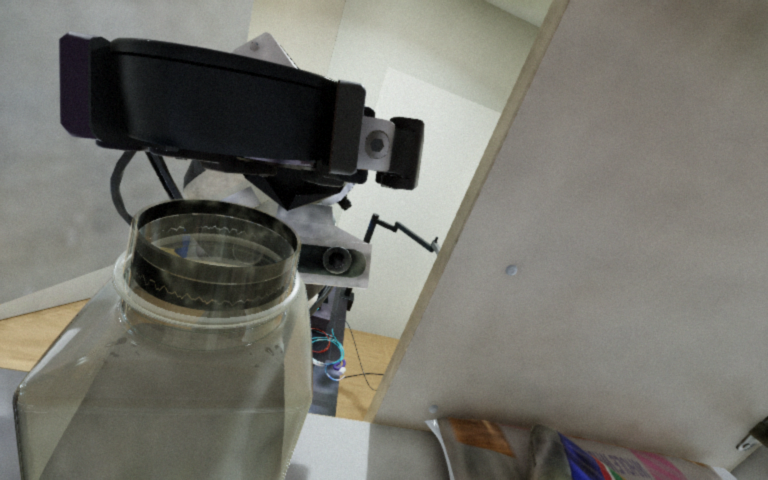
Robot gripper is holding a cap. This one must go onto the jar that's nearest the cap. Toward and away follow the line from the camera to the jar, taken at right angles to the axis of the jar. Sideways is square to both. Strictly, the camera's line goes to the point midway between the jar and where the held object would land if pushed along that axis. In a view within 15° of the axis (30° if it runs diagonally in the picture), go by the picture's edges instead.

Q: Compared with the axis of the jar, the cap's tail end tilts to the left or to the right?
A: left

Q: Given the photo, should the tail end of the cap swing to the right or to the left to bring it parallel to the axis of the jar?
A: right

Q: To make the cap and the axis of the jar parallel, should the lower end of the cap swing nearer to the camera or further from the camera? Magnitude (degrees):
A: further, 6 degrees

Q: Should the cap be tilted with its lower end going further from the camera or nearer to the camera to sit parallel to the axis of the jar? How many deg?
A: further, 6 degrees

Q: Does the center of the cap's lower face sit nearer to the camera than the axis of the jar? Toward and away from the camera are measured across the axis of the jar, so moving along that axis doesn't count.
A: yes

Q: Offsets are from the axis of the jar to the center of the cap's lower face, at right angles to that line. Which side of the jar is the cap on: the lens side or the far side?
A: the lens side
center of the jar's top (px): x=226, y=228
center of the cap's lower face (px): x=243, y=143
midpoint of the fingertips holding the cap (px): x=215, y=104
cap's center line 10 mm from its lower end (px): x=244, y=105
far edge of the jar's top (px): x=231, y=201
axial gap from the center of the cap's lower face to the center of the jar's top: 29.0 mm
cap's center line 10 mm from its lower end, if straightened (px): x=250, y=107
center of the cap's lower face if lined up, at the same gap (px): x=242, y=140
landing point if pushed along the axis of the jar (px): x=227, y=232
